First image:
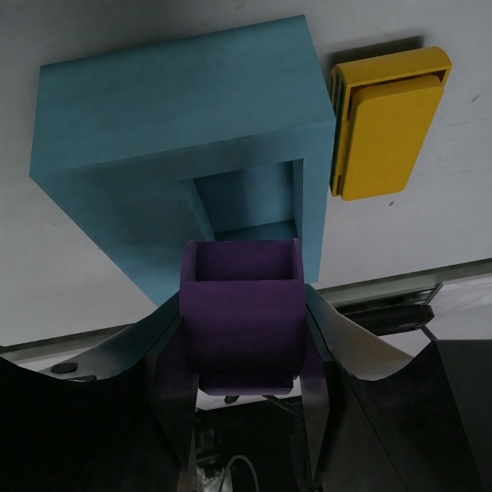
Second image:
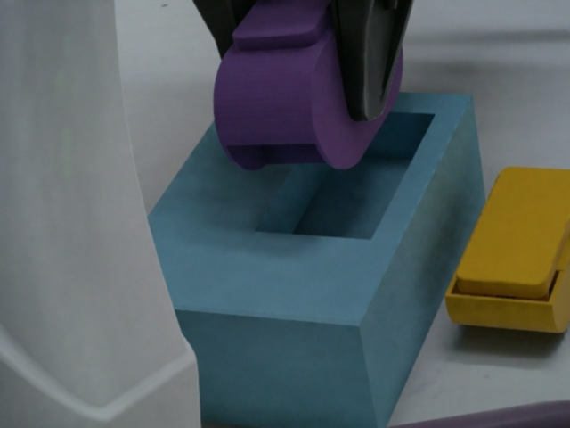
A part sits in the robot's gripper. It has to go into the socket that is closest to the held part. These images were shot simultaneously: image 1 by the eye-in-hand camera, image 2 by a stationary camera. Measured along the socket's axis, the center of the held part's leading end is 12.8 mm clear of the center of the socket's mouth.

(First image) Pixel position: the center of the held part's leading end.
(245, 259)
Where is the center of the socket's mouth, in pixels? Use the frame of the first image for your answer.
(252, 225)
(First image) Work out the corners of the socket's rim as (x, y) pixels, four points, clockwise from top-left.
(178, 180), (303, 158), (302, 255), (218, 269)
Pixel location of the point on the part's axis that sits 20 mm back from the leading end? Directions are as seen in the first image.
(246, 316)
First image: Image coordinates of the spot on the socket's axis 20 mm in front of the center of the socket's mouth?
(260, 277)
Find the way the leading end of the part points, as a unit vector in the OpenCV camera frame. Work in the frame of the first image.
[-0.01, -0.92, 0.40]
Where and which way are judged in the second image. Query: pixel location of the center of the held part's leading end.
(330, 133)
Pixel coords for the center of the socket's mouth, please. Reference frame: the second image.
(348, 170)
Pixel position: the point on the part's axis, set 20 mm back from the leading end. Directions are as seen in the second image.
(310, 77)
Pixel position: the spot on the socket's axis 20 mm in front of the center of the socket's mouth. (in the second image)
(338, 114)
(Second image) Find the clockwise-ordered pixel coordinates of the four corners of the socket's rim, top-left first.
(327, 109), (435, 113), (371, 239), (254, 231)
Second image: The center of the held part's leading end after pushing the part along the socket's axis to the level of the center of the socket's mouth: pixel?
(336, 168)
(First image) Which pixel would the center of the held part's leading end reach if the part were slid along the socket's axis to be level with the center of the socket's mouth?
(241, 226)
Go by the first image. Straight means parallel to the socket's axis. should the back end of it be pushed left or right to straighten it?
right
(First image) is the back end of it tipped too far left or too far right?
left
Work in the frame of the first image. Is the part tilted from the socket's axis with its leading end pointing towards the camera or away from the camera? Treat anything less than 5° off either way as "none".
none
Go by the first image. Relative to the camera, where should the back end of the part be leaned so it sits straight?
Toward the camera
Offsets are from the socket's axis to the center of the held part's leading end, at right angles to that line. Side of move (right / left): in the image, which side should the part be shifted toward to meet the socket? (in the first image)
Right
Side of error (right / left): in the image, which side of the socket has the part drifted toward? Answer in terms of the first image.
Left
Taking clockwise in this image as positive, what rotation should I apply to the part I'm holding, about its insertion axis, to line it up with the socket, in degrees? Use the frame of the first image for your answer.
-4°
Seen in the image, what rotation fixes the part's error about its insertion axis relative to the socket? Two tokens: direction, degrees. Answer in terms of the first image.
anticlockwise 4
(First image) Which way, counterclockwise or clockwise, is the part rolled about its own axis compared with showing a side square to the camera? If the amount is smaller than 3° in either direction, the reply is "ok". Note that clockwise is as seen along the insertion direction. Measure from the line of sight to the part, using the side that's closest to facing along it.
ok
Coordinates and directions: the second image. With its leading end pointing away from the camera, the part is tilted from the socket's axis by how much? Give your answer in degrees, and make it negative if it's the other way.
-1
